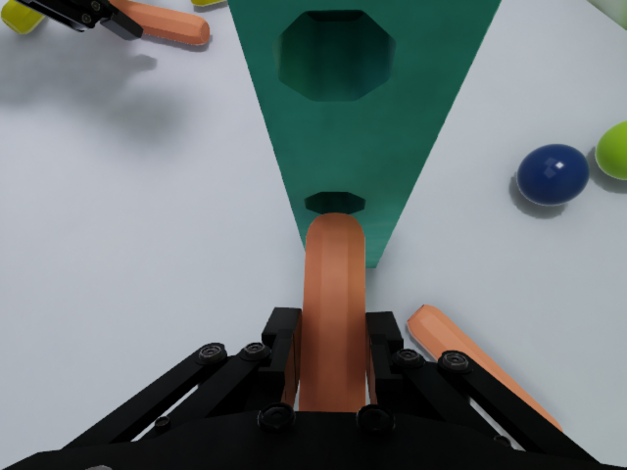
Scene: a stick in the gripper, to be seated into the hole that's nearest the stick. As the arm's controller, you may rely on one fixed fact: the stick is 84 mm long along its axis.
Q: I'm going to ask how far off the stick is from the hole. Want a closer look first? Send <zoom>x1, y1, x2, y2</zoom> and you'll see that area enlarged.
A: <zoom>190, 110, 480, 400</zoom>
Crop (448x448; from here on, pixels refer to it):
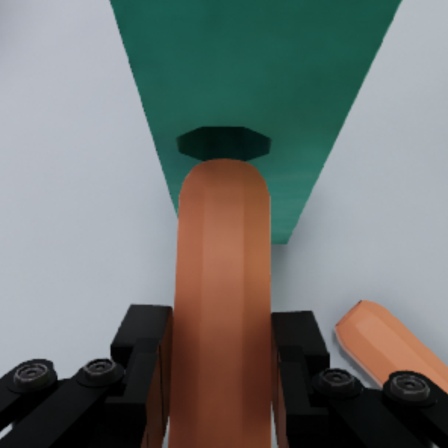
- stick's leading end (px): (224, 169)
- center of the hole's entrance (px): (223, 145)
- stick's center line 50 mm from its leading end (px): (220, 417)
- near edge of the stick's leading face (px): (225, 156)
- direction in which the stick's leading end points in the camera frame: [0.04, -0.95, 0.30]
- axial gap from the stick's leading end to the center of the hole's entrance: 4.4 mm
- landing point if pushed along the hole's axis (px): (225, 150)
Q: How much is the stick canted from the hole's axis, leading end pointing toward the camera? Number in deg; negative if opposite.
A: 0
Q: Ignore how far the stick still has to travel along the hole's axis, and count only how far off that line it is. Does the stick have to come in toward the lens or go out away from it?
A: in
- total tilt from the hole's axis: 0°
